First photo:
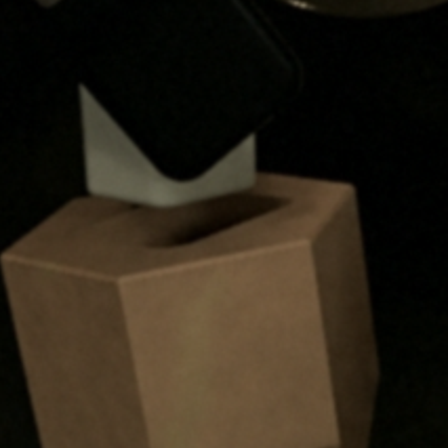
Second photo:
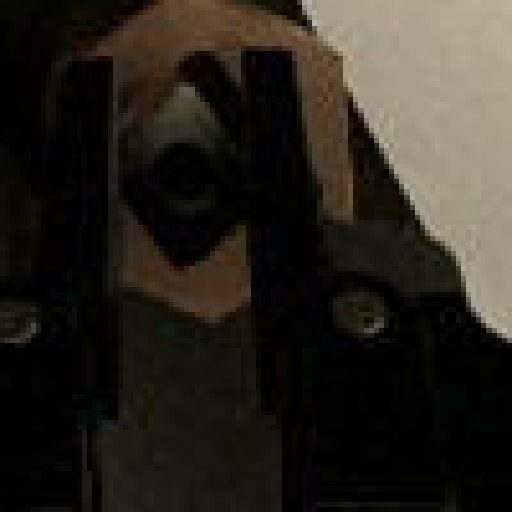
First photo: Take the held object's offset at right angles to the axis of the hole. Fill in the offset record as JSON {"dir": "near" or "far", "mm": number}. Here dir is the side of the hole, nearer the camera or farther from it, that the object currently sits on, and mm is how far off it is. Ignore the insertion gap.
{"dir": "far", "mm": 2}
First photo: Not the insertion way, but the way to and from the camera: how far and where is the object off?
2 mm too far from the camera
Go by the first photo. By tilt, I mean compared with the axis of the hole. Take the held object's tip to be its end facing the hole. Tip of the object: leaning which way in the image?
Left
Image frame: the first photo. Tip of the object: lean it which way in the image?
Right
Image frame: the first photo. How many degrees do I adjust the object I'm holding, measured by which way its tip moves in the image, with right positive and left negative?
7°
